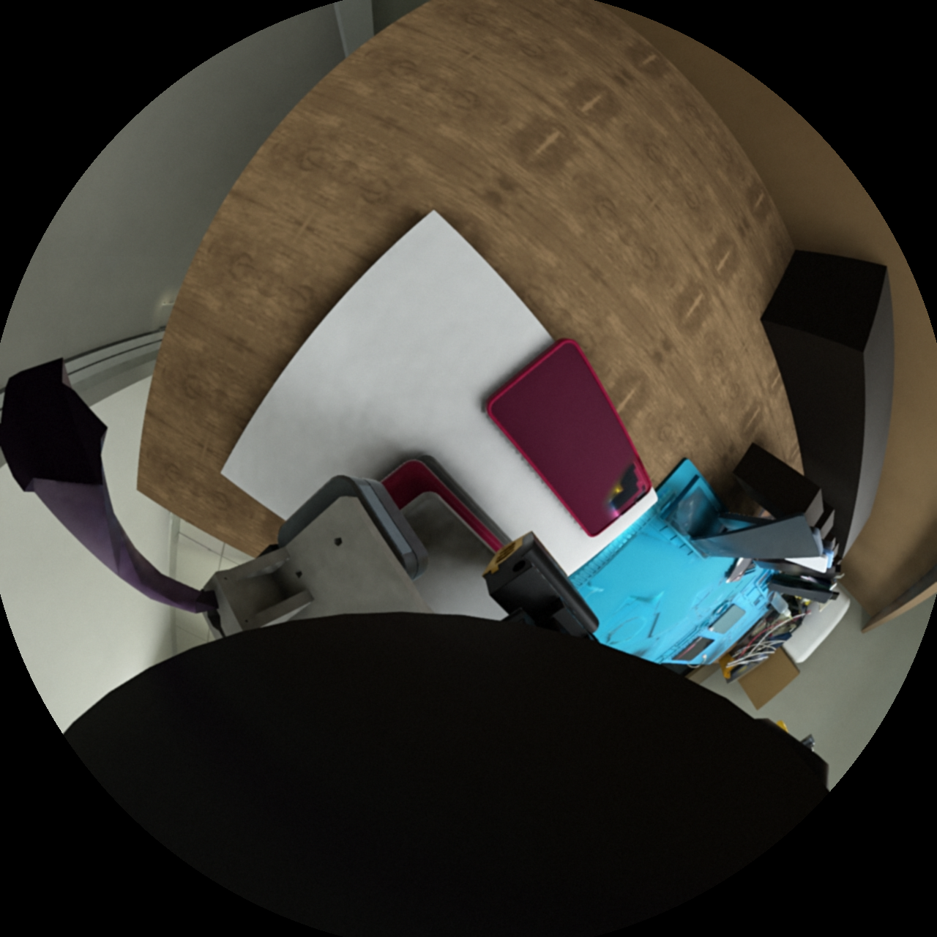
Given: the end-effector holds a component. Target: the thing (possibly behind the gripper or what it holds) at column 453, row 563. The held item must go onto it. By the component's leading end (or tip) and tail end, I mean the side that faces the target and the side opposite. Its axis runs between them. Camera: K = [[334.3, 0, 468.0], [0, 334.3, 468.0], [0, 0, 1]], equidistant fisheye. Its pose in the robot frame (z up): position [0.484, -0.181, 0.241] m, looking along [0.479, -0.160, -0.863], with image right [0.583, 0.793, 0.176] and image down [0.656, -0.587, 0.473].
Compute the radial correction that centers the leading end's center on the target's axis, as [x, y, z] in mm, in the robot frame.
[3.8, -2.3, 0.0]
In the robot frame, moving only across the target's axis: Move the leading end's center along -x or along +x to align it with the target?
+x
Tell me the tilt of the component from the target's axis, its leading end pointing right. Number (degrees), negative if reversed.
-5.1
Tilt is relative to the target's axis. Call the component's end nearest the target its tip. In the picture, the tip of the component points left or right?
left
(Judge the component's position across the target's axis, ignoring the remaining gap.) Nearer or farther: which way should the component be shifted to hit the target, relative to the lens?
Farther
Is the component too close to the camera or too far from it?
Too close
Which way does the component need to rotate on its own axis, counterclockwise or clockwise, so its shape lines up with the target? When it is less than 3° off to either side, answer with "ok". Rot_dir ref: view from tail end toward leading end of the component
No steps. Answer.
ok
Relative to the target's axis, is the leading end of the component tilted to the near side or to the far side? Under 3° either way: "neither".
neither
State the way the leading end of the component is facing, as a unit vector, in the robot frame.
[-0.04, -0.08, -1.00]
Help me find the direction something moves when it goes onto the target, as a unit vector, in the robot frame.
[0.00, 0.00, -1.00]
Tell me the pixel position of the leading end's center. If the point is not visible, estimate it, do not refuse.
(458, 587)
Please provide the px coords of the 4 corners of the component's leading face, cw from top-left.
(335, 559), (430, 485), (546, 600), (475, 646)
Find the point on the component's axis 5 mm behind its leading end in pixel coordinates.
(460, 593)
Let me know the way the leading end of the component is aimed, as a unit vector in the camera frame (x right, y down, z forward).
[-0.26, -0.45, 0.85]
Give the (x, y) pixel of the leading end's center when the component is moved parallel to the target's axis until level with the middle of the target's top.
(452, 559)
